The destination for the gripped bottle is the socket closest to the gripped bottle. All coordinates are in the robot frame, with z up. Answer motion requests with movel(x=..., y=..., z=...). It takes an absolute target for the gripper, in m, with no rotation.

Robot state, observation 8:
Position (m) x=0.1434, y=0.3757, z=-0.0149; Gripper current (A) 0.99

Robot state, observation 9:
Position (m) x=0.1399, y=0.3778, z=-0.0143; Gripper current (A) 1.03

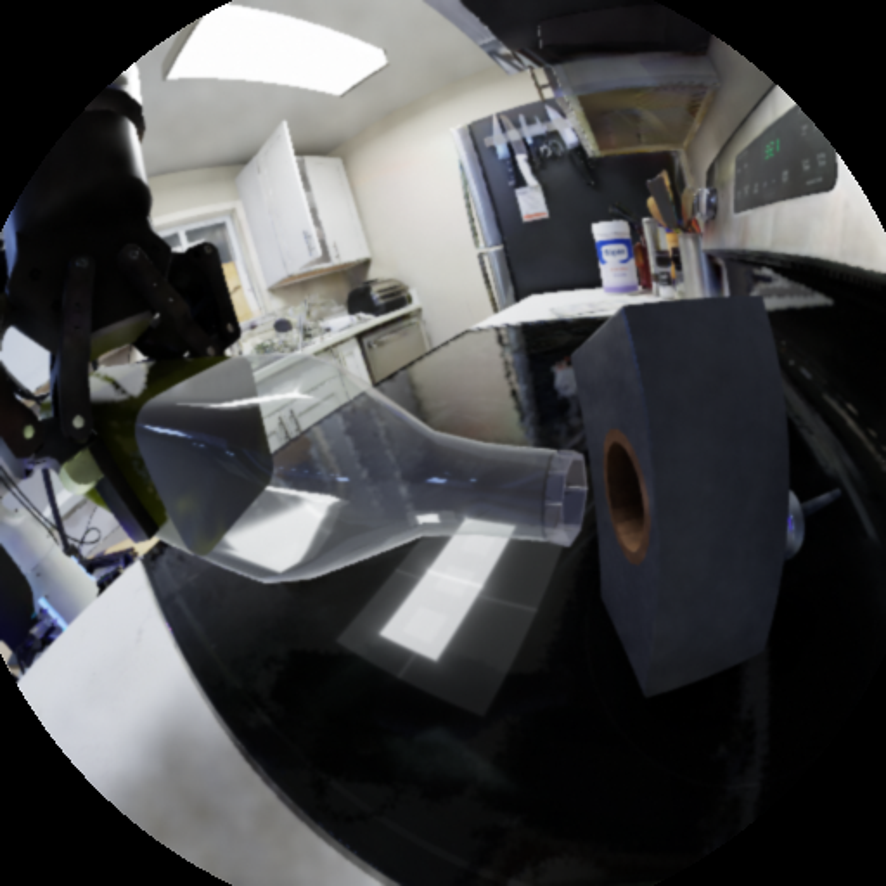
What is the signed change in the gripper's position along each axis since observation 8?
x=-0.0035, y=0.0021, z=0.0006
